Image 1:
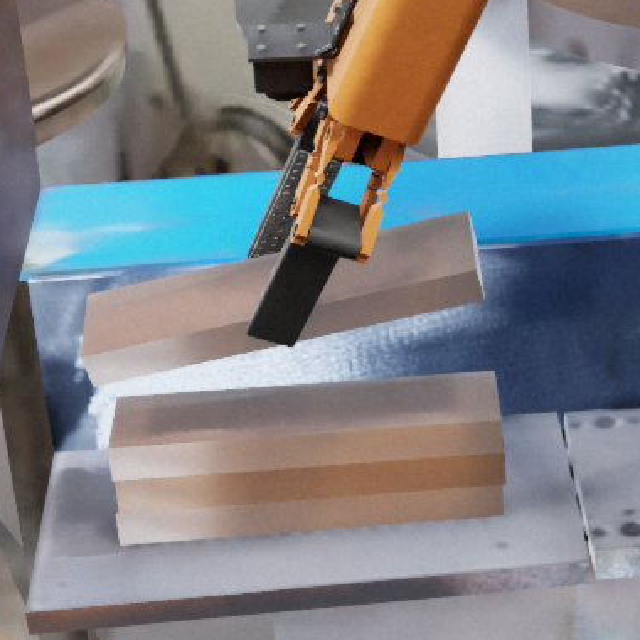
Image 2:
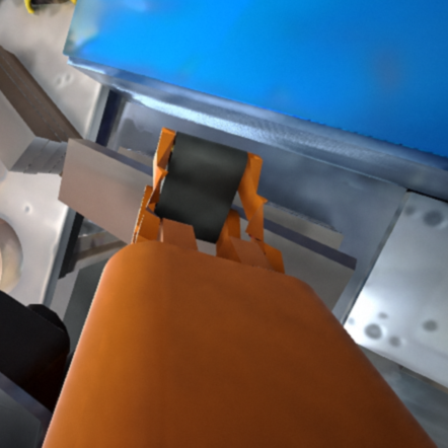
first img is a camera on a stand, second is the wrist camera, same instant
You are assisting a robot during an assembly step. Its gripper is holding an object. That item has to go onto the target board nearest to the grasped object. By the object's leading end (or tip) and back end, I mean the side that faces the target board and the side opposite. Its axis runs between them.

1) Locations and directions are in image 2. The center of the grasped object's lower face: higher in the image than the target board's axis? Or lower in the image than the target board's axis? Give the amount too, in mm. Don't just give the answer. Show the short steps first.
Leading end at x=178, y=219, target board at x=205, y=213
Gap along the axis ≈ 51.5 mm
Pushed straight on, it lands at x=199, y=214
Its miss has a component of 0.9 px down in the image
Scale that way ≈ 1.33 px/mm
Offset = 0.9 / 1.33 = 0.7 mm
=> 0.7 mm lower
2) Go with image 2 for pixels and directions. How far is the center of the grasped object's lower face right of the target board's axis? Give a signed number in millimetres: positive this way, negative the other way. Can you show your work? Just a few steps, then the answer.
Leading end at x=178, y=219, target board at x=205, y=213
Gap along the axis ≈ 51.5 mm
Pushed straight on, it lands at x=199, y=214
Its miss has a component of 6.3 px left
Scale that way ≈ 1.32 px/mm
Offset = 6.3 / 1.32 = 4.8 mm
=> -4.8
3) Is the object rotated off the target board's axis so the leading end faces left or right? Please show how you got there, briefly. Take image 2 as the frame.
Leading end at x=178, y=219
10 mm back along its center line: x=169, y=222
If it were straight, that would be at x=172, y=221
The difference has a component of 3.8 px left
At about 1.66 px/mm, that's 3.8 / 1.66 = 2.3 mm
Its back end leans asin(2.3 / 10) = 13° that way, so its leading end points right
=> right
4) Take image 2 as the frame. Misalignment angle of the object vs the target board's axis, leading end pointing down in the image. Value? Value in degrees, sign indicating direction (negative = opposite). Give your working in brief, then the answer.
Leading end at x=178, y=219
10 mm back along its center line: x=169, y=222
If it were straight, that would be at x=172, y=221
The difference has a component of 1.5 px down in the image
At about 1.75 px/mm, that's 1.5 / 1.75 = 0.9 mm
Its back end leans asin(0.9 / 10) = 5° that way, so its leading end points up in the image
=> -5
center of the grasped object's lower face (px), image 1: x=288, y=312
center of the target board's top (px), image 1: x=306, y=408
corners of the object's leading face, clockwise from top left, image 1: x=99, y=323, x=476, y=240, x=484, y=300, x=93, y=387
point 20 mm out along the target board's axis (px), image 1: x=303, y=370
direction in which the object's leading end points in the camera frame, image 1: [0.17, 0.79, 0.59]
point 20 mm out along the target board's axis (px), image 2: x=199, y=215
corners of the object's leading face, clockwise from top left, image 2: x=88, y=139, x=357, y=259, x=312, y=338, x=76, y=197
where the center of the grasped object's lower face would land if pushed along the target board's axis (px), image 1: x=297, y=411
